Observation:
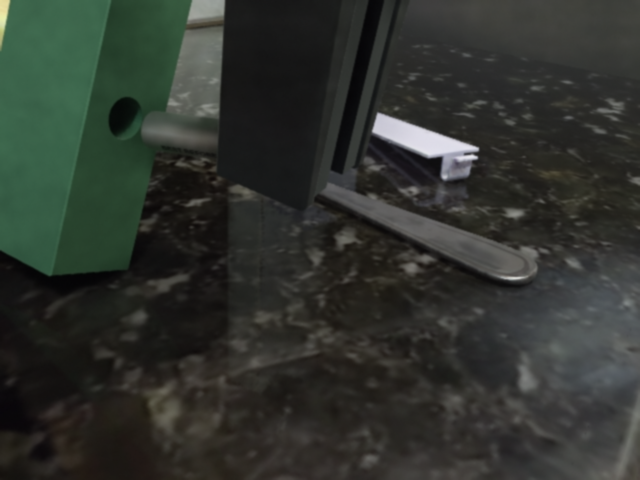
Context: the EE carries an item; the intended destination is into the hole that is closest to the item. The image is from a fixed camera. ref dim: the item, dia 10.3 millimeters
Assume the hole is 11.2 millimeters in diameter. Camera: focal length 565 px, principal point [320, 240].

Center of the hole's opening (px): [125, 118]
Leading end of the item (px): [152, 130]
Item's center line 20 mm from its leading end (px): [215, 139]
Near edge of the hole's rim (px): [109, 113]
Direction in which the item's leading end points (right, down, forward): [-0.91, -0.19, 0.36]
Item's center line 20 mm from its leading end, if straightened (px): [209, 148]
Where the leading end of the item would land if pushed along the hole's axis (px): [138, 125]
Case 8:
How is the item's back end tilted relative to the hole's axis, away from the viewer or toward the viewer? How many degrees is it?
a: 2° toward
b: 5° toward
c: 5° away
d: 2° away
c
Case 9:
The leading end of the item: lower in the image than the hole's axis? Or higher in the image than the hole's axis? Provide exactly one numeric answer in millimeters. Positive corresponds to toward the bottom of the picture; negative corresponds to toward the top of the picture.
0.8
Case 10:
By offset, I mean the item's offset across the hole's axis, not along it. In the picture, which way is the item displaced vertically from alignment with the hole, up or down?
Down
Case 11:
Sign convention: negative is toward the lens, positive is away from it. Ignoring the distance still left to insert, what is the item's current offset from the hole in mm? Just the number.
5.0
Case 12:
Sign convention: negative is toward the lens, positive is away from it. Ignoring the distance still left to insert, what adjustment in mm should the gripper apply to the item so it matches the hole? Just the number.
-5.0
